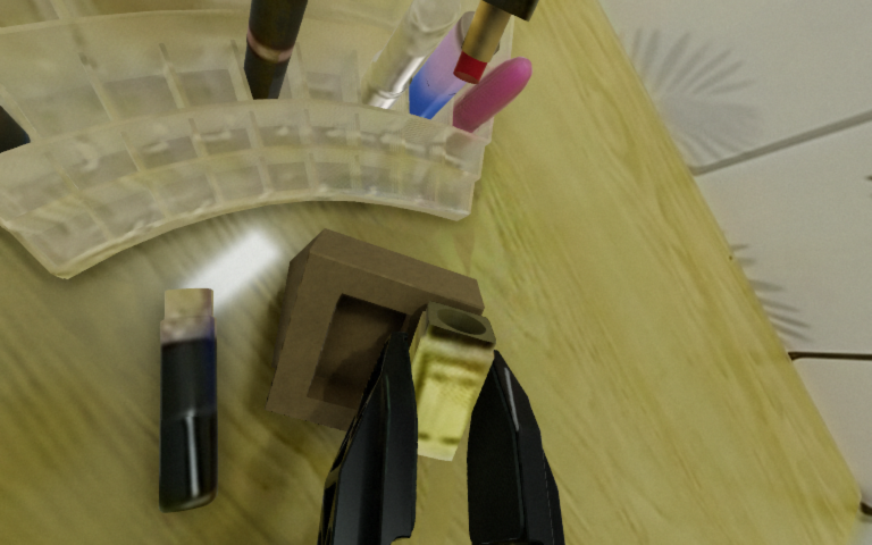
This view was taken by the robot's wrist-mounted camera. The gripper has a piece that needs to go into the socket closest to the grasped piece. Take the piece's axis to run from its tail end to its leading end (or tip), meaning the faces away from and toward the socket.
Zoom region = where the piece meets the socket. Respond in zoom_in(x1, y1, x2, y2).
zoom_in(110, 45, 610, 545)
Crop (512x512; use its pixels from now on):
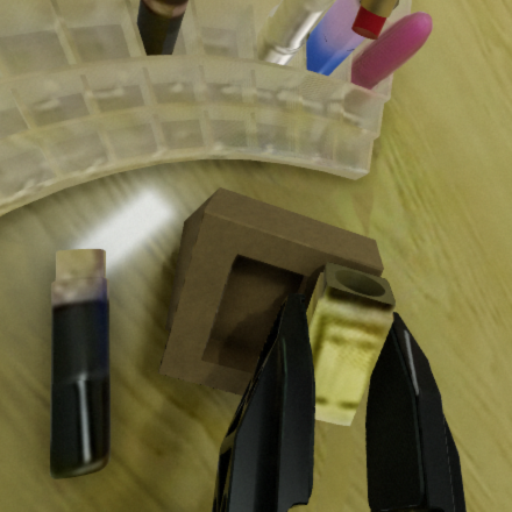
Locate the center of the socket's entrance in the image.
(253, 320)
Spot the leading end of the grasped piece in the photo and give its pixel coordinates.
(336, 325)
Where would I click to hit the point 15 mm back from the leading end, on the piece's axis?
(338, 350)
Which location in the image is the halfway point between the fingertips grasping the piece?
(342, 305)
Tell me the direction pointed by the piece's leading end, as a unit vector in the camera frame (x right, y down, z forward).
[-0.05, -0.29, 0.96]
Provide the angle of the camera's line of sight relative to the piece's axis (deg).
28
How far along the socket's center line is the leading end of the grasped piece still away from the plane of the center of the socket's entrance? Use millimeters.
4.2 mm
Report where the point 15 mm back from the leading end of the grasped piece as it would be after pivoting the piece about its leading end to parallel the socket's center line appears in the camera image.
(337, 354)
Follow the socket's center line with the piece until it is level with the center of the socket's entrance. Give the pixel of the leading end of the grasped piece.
(335, 317)
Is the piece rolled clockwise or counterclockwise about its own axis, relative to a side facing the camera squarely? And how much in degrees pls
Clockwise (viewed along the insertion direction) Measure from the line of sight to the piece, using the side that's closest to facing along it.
24° clockwise
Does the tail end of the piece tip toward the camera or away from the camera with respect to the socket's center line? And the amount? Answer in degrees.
6° toward
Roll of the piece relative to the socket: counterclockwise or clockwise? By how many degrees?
2° counterclockwise
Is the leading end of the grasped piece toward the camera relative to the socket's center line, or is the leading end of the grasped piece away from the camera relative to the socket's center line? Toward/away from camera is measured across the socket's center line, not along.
toward
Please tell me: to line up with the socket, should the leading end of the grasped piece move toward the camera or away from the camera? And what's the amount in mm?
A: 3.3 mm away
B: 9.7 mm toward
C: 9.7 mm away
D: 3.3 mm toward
A
